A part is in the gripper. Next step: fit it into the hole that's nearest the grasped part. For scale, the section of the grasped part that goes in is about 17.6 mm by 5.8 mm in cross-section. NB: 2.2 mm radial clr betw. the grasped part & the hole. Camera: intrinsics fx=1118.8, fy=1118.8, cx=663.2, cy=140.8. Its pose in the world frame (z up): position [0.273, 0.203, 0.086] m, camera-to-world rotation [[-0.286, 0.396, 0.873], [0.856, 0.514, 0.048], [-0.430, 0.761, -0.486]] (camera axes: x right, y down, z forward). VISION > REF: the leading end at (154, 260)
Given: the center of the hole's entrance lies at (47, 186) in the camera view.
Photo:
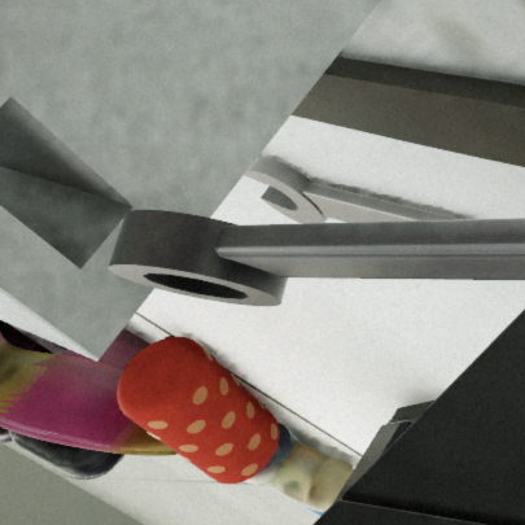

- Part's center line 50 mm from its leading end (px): (496, 258)
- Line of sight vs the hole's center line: 32°
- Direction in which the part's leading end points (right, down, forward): [-0.85, 0.06, 0.53]
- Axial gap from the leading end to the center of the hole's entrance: 22.7 mm
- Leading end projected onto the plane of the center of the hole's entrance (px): (40, 222)
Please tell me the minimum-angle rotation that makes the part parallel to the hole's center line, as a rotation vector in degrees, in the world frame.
[7, 6, -8]
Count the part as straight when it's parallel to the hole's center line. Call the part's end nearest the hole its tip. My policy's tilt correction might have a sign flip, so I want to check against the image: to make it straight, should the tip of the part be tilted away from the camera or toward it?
The tip should be tilted toward the camera.
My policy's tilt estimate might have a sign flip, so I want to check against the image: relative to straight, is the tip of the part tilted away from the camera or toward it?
The tip is tilted away from the camera.
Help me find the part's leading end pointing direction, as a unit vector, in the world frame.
[0.73, -0.67, 0.15]
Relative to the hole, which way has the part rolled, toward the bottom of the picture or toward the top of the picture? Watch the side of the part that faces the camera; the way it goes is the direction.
Down
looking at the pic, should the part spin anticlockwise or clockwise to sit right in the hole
clockwise
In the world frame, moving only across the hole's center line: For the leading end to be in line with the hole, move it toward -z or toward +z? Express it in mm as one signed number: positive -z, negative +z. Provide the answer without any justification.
3.7
